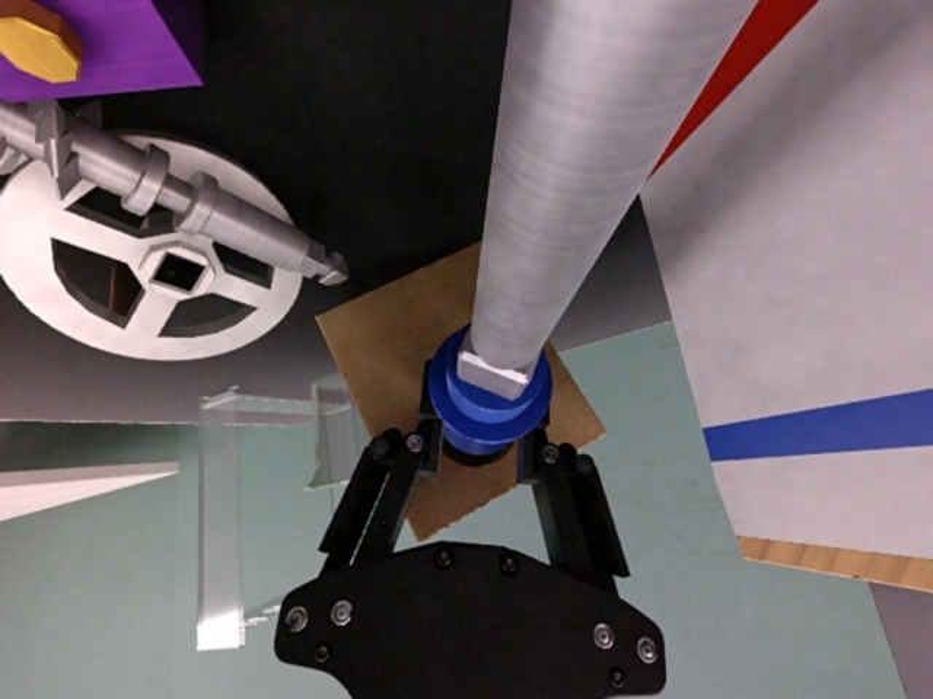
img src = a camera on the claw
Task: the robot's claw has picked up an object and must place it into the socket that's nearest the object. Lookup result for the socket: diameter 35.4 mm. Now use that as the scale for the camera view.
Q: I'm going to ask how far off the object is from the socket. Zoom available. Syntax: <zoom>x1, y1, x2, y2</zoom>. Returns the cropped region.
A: <zoom>370, 250, 630, 510</zoom>
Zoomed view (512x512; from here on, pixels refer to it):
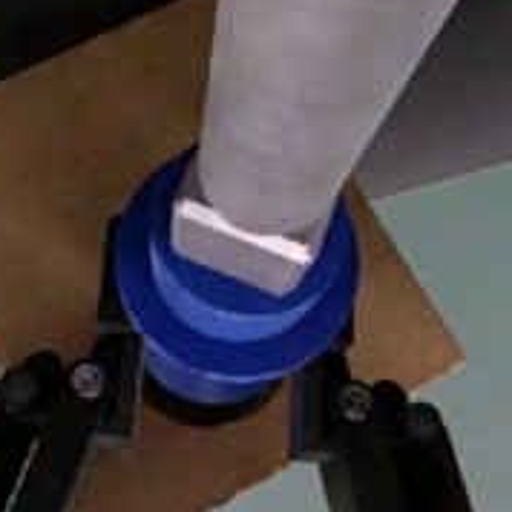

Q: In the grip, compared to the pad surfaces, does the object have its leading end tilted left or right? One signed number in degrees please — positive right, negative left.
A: 0

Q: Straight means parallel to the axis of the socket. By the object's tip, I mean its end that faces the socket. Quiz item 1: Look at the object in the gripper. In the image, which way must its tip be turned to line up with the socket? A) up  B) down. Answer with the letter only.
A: A

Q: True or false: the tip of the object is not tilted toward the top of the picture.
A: True

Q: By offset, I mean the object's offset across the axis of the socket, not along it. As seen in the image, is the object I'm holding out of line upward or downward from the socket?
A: upward

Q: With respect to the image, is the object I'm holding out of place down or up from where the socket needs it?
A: up

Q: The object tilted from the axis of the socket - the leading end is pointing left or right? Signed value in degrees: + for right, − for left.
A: -1

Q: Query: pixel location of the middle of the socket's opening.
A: (207,337)

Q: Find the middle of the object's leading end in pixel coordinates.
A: (214,319)

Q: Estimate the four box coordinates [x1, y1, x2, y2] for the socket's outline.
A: [120, 252, 293, 427]

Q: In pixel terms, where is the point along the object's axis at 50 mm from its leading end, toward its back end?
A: (241,243)

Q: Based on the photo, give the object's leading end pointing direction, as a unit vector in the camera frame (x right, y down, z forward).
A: [-0.04, 0.35, 0.93]

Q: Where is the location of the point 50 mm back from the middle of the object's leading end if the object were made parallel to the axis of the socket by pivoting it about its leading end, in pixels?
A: (235,266)

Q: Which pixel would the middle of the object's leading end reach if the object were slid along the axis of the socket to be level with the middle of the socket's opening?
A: (212,324)

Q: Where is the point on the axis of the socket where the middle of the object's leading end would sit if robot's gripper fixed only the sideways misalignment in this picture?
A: (209,332)

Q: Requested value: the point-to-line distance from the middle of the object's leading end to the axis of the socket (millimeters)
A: 2.8 mm
